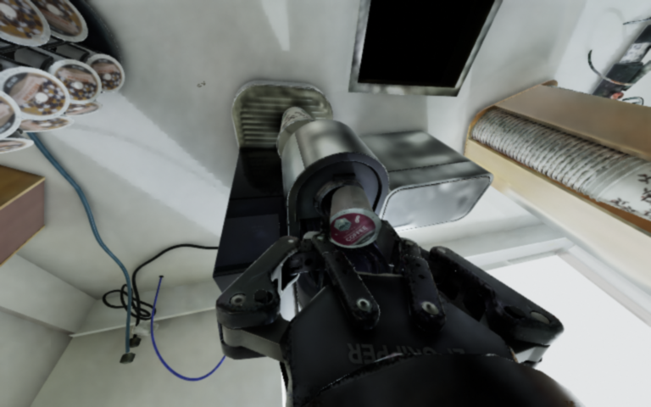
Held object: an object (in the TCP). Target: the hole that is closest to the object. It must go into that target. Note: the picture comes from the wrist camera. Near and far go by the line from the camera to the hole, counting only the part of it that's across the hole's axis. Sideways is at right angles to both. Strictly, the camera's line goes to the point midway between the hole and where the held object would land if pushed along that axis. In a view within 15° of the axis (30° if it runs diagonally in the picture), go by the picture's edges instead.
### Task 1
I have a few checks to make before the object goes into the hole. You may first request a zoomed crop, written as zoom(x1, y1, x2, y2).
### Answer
zoom(300, 140, 410, 250)
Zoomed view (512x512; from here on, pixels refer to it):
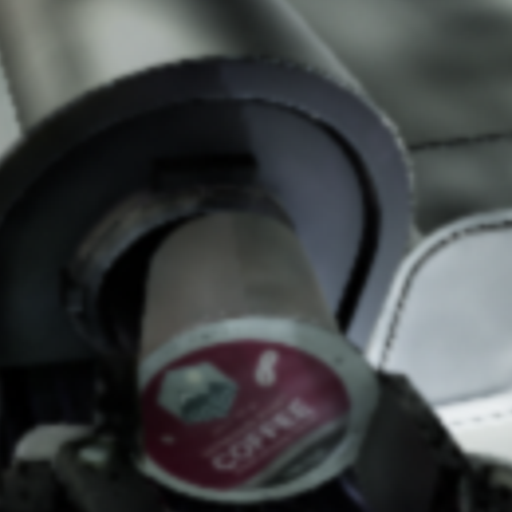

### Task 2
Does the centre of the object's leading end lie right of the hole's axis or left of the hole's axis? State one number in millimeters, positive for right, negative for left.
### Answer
9.4

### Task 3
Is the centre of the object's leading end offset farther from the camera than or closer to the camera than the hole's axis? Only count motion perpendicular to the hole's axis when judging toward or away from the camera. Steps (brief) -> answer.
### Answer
Leading end at [228, 277], hole at [190, 291]
Gap along the axis ≈ 5.7 mm
Pushed straight in, it lands at [221, 262]
Its miss has a component of 13.5 px closer to the camera
Scale that way ≈ 2.97 px/mm
Offset = 13.5 / 2.97 = 4.5 mm
Final answer: Closer

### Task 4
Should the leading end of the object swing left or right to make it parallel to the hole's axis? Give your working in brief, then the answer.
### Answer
Leading end at [228, 277]
30 mm back along its center line: [241, 365]
If it were straight, that would be at [275, 371]
The difference has a component of 28.7 px left
At about 4.92 px/mm, that's 28.7 / 4.92 = 5.8 mm
Its tail end leans asin(5.8 / 30) = 11° that way, so its leading end points right
Final answer: Left

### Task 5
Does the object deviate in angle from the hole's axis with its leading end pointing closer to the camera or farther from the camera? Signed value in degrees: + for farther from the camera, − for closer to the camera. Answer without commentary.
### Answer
10
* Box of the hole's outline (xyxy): [98, 213, 281, 358]
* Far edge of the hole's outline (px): [218, 347]
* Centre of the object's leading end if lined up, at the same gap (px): [197, 307]
